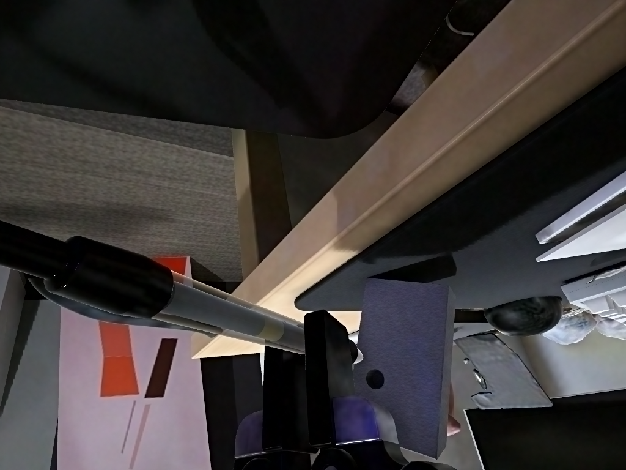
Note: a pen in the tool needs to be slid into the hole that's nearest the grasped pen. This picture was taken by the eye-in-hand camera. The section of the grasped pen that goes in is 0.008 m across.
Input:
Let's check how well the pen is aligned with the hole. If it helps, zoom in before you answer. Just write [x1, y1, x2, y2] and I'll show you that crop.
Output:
[320, 310, 420, 410]
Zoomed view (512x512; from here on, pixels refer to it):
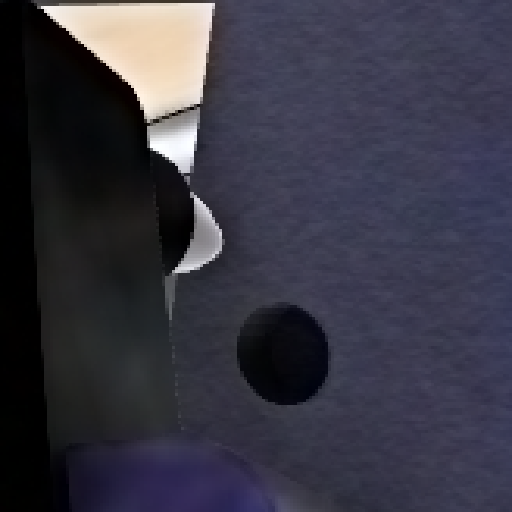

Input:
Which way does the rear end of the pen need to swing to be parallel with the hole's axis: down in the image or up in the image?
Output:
down

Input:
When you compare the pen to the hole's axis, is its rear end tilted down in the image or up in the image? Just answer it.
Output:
up

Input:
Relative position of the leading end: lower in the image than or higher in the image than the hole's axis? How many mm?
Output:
10 mm higher

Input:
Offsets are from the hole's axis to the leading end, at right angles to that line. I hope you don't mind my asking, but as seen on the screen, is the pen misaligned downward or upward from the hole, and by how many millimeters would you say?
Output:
Upward, 10 mm
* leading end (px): (203, 240)
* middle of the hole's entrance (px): (282, 353)
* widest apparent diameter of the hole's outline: 106 px
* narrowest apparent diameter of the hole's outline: 91 px
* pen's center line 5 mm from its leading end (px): (184, 234)
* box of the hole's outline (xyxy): [236, 301, 329, 405]
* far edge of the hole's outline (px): (236, 352)
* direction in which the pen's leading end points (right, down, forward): [0.45, 0.40, 0.80]
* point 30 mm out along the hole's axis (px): (178, 361)
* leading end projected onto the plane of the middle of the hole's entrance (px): (286, 247)
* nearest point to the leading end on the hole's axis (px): (197, 359)
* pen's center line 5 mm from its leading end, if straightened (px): (184, 238)
